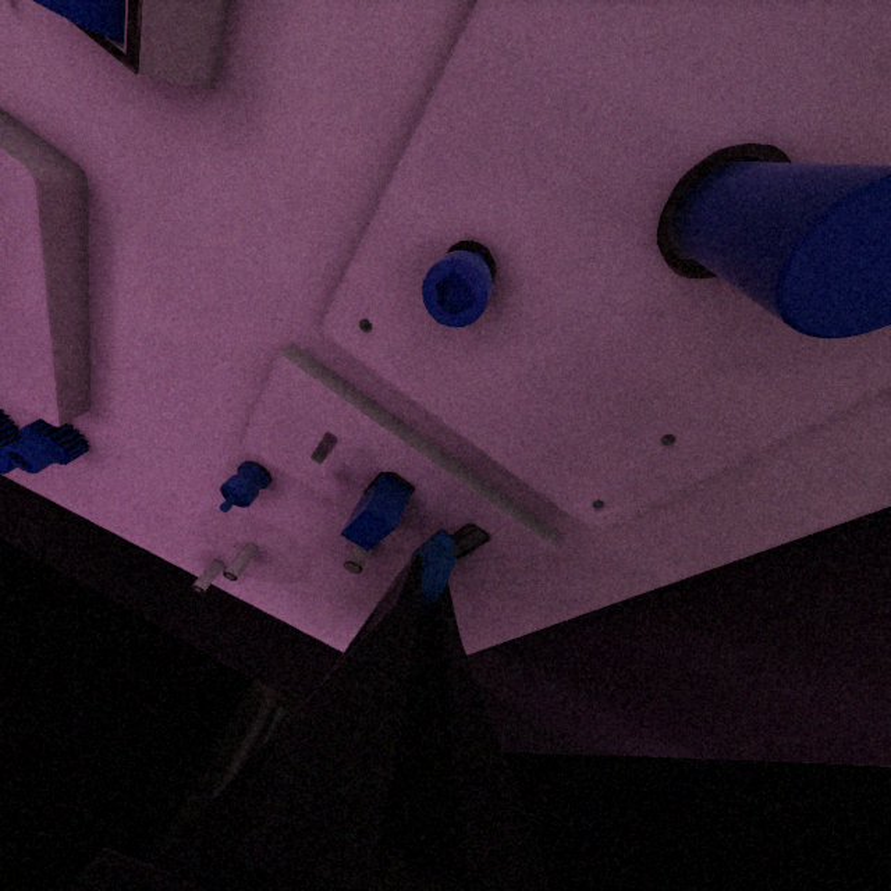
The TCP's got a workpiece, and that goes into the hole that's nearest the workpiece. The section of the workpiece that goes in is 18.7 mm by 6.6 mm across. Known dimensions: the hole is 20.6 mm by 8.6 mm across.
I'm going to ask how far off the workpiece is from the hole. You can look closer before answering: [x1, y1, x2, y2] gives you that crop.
[350, 440, 530, 620]
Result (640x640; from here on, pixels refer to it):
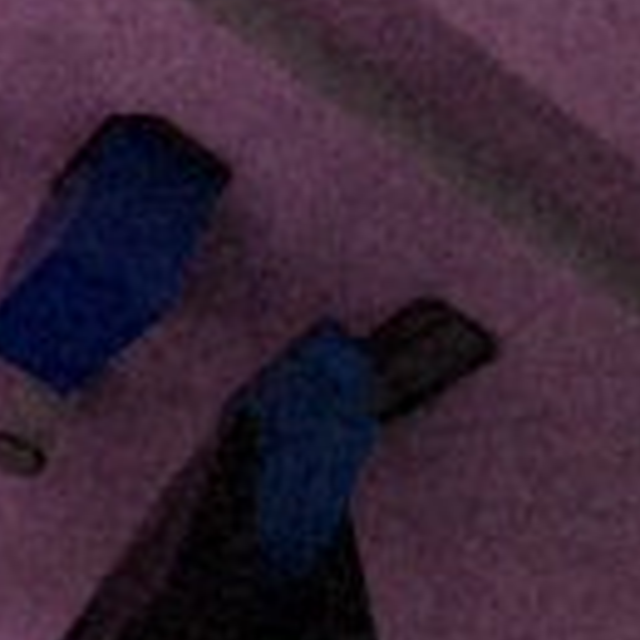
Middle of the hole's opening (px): [404, 364]
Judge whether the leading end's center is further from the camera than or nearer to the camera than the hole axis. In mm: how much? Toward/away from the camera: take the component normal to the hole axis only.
0.1 mm nearer
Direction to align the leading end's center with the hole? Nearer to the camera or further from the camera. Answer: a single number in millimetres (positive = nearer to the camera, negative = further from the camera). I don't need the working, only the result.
-0.1
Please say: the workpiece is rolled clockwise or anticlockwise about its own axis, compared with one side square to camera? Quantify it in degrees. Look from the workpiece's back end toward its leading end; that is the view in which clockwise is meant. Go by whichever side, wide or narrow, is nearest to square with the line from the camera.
28° clockwise
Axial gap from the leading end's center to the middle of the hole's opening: 5.2 mm
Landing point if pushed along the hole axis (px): [308, 336]
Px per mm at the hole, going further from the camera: 5.5
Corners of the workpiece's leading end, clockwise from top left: [224, 397], [327, 314], [373, 348], [269, 429]
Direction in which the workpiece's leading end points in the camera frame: [0.17, -0.50, 0.85]
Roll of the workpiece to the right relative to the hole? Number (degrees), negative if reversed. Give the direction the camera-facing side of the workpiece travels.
2
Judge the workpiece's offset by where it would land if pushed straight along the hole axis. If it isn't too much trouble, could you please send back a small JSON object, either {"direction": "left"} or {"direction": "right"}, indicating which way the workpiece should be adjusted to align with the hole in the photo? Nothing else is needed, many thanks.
{"direction": "right"}
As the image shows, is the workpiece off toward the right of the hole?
No
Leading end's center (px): [297, 374]
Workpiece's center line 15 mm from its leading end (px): [267, 483]
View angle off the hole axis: 53°
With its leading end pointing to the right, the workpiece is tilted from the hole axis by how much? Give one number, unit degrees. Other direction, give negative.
-1
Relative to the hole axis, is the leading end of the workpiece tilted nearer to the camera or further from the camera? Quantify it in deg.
8° further
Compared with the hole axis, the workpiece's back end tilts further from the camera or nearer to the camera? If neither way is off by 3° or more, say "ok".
Nearer
